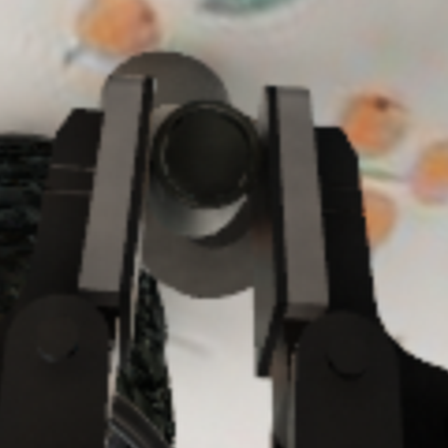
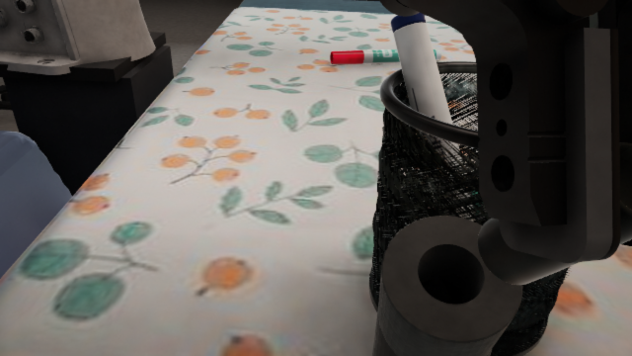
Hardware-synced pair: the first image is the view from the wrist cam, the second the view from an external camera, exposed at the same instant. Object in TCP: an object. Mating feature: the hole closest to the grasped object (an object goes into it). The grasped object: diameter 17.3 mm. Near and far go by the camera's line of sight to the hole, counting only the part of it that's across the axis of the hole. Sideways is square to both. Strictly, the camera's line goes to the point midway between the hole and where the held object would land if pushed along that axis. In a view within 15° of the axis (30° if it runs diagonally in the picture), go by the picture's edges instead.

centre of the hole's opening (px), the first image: (216, 203)
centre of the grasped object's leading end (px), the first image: (193, 189)
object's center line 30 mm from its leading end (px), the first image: (203, 163)
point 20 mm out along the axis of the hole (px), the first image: (250, 217)
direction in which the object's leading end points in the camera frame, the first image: [-0.06, 0.31, 0.95]
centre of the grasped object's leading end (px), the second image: (509, 249)
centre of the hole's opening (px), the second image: (450, 272)
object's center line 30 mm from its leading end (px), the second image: (600, 202)
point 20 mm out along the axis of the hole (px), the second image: (463, 237)
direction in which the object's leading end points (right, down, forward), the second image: [-0.21, 0.43, 0.88]
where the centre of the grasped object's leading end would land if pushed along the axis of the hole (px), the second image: (493, 280)
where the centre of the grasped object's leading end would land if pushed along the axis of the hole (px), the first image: (168, 179)
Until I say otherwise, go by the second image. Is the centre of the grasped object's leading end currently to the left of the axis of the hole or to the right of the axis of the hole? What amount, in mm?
right, 10.9 mm
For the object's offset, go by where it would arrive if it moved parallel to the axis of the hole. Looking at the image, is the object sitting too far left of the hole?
No
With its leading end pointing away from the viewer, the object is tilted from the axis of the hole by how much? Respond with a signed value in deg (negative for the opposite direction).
0.5
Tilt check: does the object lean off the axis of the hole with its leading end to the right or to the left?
left
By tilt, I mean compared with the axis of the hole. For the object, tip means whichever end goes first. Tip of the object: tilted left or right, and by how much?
Left by 19.7°
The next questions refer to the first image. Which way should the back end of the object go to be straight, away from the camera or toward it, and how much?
Away from the camera, 18.1 degrees.
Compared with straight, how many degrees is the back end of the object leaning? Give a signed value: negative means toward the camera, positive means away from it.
-18.1°
